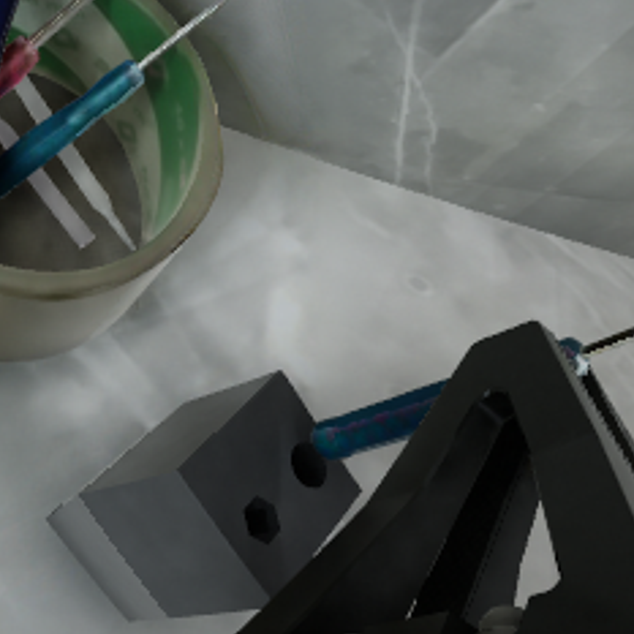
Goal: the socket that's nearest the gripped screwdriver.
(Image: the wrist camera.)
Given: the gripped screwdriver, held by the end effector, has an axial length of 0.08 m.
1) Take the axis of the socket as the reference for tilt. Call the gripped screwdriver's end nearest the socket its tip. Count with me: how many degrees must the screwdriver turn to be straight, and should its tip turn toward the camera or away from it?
4 degrees, away from the camera.
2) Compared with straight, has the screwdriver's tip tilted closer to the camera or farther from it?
Closer to the camera.
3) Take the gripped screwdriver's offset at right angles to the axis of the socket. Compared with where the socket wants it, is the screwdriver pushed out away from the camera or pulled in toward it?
Pushed out
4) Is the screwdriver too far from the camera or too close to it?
Too far from the camera, by 3.4 mm.
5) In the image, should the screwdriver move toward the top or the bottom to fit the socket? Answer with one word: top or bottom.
bottom
